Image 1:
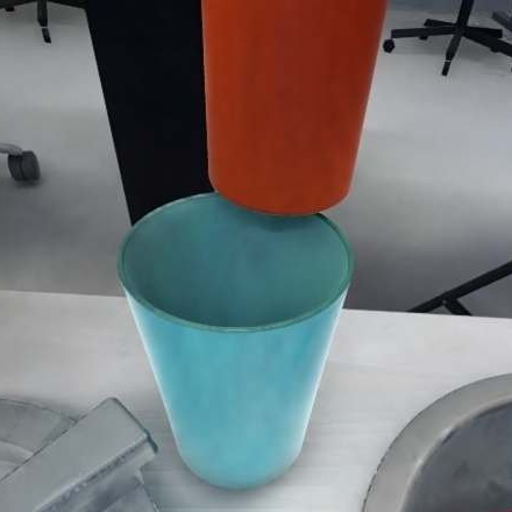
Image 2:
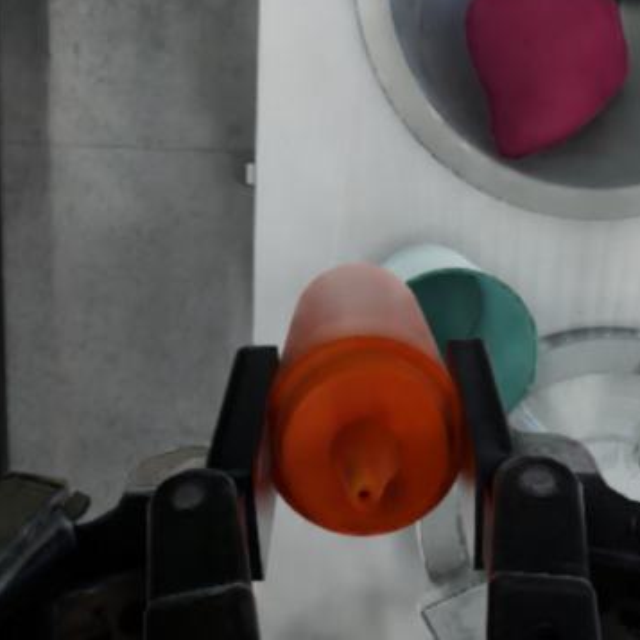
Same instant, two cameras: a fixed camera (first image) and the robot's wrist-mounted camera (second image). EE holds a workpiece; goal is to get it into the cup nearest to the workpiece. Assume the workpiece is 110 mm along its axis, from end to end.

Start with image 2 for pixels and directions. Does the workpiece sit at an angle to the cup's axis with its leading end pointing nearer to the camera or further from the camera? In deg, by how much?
1.4° further
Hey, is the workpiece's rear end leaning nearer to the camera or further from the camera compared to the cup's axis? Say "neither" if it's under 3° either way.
neither
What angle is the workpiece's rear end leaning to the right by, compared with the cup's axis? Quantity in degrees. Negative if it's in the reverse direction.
-0.4
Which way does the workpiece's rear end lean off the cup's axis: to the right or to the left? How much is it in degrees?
0.4° left
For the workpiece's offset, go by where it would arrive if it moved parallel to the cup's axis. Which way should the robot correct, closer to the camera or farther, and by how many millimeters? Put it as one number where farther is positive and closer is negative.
+16 mm
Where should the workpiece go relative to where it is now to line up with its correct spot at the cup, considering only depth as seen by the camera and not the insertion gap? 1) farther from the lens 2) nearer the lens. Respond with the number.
1
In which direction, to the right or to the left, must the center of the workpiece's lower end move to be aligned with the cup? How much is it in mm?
22 mm right
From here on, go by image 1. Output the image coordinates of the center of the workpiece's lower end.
(280, 181)
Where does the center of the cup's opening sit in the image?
(238, 248)
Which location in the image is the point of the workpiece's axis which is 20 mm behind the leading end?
(287, 91)
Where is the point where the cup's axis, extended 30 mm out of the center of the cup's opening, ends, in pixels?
(235, 87)
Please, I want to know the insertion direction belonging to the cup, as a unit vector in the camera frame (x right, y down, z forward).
[-0.06, 0.70, 0.72]
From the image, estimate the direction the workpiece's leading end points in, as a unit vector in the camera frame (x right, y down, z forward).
[-0.08, 0.70, 0.70]
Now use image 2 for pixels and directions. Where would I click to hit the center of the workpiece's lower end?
(357, 325)
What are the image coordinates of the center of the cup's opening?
(452, 354)
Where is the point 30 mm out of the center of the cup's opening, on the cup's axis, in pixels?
(470, 390)
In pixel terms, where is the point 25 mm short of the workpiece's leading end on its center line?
(359, 349)
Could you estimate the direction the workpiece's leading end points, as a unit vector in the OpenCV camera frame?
[-0.06, -0.14, 0.99]
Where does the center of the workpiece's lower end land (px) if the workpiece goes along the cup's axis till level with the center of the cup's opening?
(357, 323)
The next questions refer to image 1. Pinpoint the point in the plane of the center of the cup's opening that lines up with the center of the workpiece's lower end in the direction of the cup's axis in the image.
(279, 189)
